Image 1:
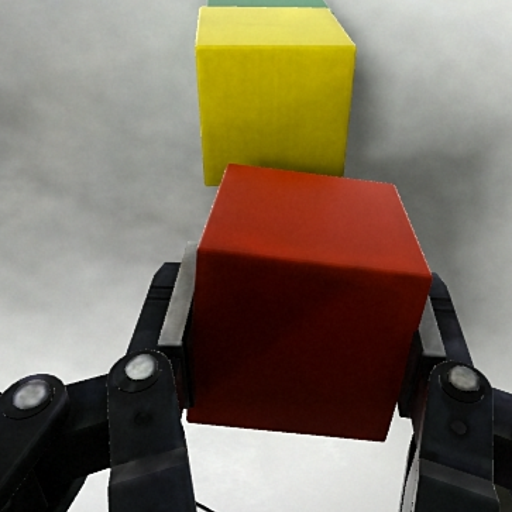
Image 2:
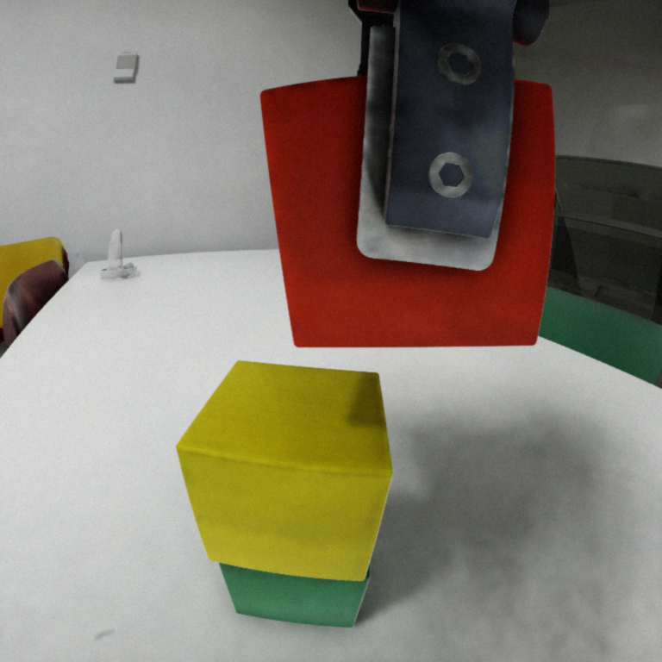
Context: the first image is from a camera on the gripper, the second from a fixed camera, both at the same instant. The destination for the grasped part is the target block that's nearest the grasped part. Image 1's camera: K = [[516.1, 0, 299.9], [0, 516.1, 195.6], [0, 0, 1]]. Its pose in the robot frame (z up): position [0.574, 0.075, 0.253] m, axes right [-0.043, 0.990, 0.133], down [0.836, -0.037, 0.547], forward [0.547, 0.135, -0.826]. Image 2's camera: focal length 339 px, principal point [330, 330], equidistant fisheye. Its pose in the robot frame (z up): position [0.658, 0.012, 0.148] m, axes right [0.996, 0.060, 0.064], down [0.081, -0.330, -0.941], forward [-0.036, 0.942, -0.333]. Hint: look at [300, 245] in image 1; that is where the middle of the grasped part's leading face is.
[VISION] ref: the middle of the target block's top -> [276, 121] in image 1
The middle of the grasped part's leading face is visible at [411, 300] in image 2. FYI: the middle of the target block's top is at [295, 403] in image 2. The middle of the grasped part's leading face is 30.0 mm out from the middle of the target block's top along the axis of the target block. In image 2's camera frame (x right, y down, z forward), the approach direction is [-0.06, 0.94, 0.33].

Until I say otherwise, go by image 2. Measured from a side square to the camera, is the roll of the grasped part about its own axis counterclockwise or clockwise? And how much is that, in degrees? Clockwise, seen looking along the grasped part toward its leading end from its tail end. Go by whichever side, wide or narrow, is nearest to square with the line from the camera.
3.3° counterclockwise
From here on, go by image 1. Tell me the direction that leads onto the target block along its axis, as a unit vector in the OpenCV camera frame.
[-0.13, -0.55, 0.83]
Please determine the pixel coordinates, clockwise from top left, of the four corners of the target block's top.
[194, 45], [358, 46], [344, 183], [203, 188]
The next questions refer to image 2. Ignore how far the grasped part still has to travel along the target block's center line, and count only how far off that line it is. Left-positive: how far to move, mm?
28 mm
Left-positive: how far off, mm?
-28 mm
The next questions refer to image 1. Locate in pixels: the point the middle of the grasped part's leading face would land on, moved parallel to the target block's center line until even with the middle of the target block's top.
[289, 193]
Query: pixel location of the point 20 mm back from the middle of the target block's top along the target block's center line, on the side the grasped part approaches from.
[283, 150]
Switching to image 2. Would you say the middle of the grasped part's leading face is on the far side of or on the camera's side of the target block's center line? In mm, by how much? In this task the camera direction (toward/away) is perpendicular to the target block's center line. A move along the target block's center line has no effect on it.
6 mm to the far side
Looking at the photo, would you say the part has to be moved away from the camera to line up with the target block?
No
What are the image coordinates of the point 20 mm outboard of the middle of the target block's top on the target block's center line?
[297, 335]
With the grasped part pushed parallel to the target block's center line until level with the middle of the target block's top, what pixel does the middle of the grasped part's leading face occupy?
[395, 402]
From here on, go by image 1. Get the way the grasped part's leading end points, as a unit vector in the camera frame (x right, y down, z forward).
[0.00, -0.42, 0.91]
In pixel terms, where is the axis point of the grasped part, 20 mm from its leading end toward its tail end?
[300, 282]
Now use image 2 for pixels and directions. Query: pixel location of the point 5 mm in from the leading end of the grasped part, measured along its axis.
[411, 281]
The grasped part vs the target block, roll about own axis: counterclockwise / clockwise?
Clockwise
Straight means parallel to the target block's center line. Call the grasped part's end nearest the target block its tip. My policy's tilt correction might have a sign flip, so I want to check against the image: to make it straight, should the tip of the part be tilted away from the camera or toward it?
The tip should be tilted toward the camera.
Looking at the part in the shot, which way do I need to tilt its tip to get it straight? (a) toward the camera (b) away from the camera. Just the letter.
a
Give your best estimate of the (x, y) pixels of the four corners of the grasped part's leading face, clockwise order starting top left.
[331, 273], [481, 271], [537, 347], [292, 349]
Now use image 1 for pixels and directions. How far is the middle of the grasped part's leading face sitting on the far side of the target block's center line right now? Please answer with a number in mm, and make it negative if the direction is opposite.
29
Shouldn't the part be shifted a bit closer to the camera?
Yes
